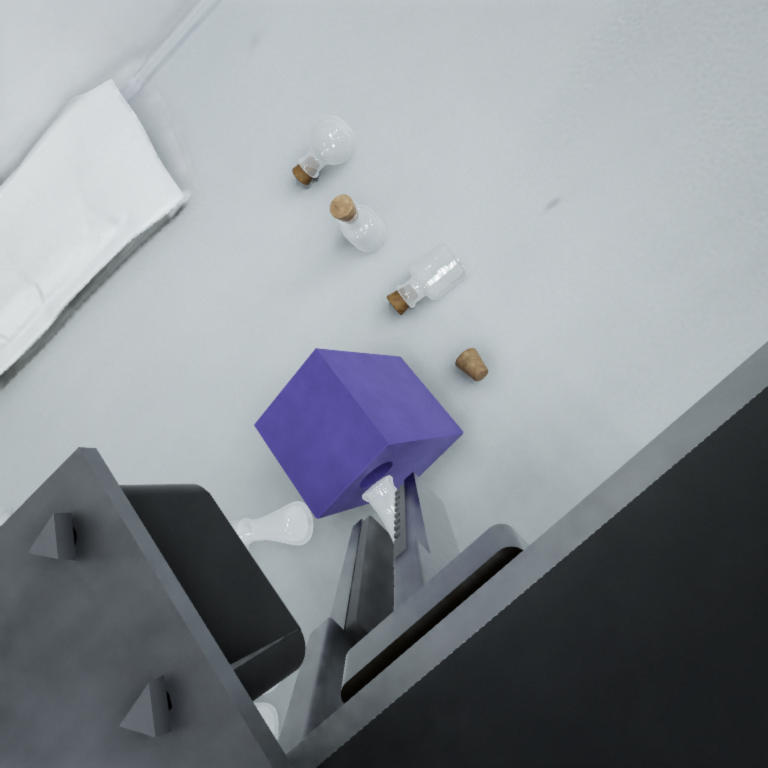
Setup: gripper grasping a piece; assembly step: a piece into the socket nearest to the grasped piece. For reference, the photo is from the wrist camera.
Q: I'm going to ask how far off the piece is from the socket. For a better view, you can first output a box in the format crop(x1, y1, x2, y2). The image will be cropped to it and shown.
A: crop(320, 420, 420, 520)
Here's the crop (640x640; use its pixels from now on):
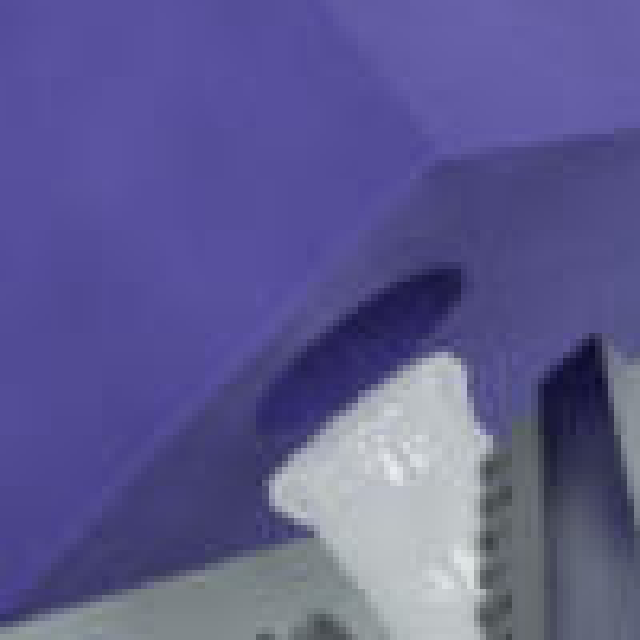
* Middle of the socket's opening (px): (358, 351)
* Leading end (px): (355, 416)
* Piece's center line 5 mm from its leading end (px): (422, 507)
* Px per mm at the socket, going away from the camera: 5.8
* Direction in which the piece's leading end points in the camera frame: [-0.60, -0.76, 0.26]
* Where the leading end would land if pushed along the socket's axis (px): (313, 359)
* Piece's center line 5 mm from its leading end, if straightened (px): (420, 506)
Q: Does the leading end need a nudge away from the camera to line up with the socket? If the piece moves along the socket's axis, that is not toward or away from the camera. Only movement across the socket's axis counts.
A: Yes
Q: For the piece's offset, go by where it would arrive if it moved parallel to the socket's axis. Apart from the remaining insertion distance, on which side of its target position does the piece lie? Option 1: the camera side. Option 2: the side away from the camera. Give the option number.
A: 1
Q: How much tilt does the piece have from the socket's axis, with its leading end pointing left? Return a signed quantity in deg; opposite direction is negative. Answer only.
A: 0
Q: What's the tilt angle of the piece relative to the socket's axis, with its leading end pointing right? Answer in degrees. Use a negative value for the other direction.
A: 0
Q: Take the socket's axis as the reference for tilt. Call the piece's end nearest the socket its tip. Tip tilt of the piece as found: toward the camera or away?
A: As found, the tip is tilted 7° toward the camera.
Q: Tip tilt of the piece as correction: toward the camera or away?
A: As correction, the tip should be tilted 7° away from the camera.
